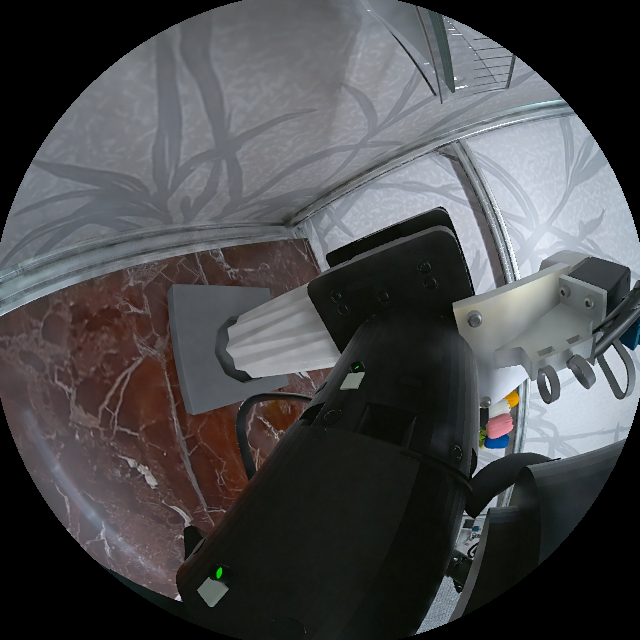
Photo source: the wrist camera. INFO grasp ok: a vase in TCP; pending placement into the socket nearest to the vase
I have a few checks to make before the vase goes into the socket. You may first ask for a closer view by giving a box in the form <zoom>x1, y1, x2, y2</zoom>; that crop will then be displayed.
<zoom>170, 250, 340, 420</zoom>
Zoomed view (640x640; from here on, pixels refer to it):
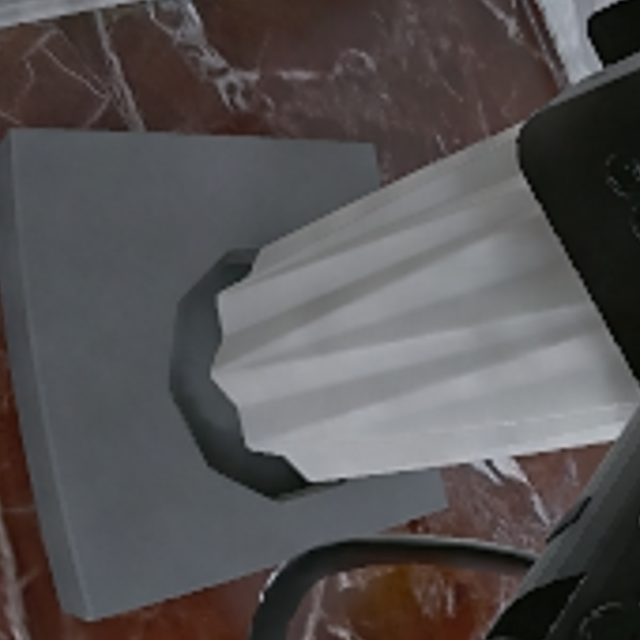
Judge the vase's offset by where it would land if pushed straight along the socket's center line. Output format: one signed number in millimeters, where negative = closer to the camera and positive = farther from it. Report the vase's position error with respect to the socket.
8.6
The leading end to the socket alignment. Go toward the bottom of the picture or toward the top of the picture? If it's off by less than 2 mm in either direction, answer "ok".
ok
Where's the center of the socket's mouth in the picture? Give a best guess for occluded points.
(285, 370)
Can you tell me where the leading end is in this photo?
(311, 360)
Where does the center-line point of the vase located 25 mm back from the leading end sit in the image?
(354, 347)
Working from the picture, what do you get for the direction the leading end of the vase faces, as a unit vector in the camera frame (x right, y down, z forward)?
[-0.77, 0.25, 0.59]
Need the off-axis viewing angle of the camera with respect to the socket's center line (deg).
33
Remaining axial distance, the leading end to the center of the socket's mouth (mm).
4.5 mm
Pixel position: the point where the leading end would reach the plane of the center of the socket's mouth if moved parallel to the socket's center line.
(304, 362)
